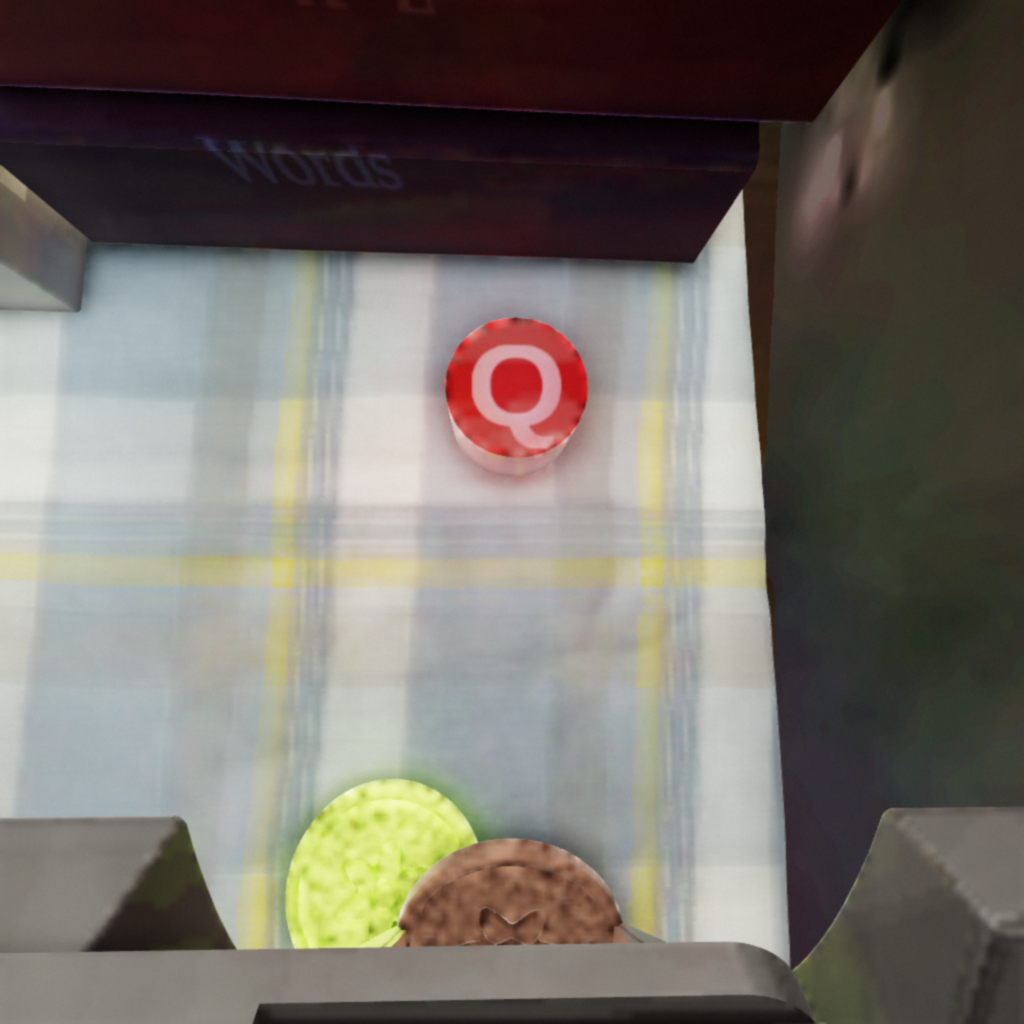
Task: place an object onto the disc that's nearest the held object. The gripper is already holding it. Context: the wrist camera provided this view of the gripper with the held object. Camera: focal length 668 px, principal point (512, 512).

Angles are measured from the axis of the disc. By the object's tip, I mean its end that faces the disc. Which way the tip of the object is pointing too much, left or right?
It points too much to the left.
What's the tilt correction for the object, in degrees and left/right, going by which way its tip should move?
1.9° right
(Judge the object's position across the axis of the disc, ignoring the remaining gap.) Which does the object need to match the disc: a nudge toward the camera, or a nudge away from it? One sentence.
It needs a nudge toward the camera.
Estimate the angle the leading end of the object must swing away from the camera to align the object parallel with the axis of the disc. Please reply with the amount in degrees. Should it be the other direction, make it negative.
11.6
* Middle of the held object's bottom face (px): (509, 932)
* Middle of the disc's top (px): (382, 895)
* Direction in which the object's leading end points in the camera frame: [-0.04, -0.11, 0.99]
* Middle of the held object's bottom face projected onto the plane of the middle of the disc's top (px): (509, 916)
